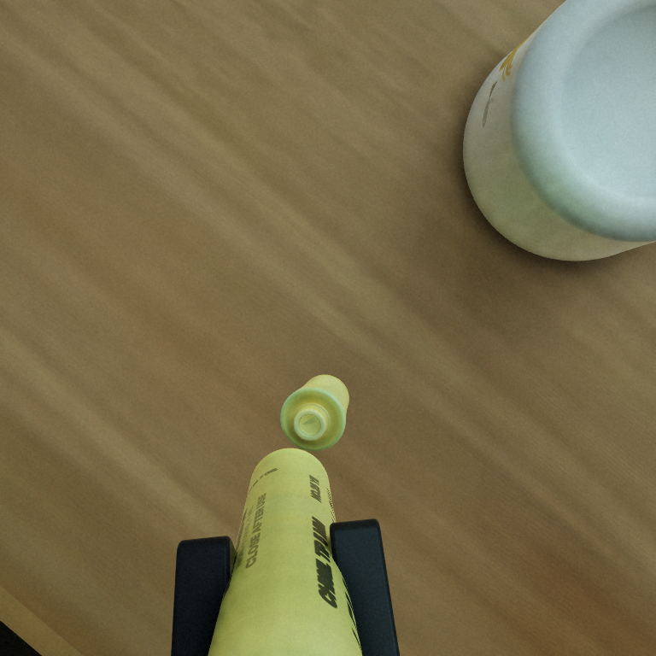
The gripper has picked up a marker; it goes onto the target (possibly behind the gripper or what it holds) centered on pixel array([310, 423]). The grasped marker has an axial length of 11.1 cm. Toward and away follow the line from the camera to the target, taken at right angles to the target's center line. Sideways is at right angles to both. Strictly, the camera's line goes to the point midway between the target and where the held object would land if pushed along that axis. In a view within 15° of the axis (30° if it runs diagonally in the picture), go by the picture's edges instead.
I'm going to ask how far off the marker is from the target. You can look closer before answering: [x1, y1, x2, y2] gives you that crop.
[200, 370, 380, 550]
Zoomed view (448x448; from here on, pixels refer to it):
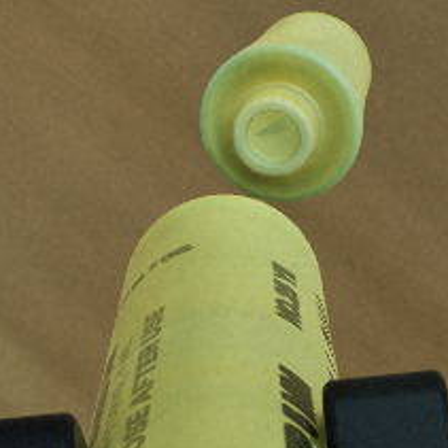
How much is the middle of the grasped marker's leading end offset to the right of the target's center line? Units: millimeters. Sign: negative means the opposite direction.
3.1
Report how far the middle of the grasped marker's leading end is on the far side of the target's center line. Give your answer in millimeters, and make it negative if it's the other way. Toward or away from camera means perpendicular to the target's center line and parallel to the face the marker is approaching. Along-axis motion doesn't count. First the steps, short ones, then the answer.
Leading end at (223, 288), target at (274, 134)
Gap along the axis ≈ 28.4 mm
Pushed straight on, it lands at (275, 189)
Its miss has a component of 47.8 px to the far side
Scale that way ≈ 8.56 px/mm
Offset = 47.8 / 8.56 = 5.6 mm
So: 5.6
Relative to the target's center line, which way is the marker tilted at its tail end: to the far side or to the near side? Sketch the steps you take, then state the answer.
Leading end at (223, 288)
30 mm back along its center line: (221, 389)
If it were straight, that would be at (141, 444)
The difference has a component of 80.5 px to the near side
At about 12.24 px/mm, that's 80.5 / 12.24 = 6.6 mm
Its tail end leans asin(6.6 / 30) = 13° that way, so its leading end points to the far side
So: Near side
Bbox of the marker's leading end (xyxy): [125, 191, 320, 385]
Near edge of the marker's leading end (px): (268, 202)
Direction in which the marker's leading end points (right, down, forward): [-0.05, 0.00, 1.00]
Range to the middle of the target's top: 17.7 cm
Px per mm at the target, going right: 9.1
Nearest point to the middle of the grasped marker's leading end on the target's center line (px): (221, 223)
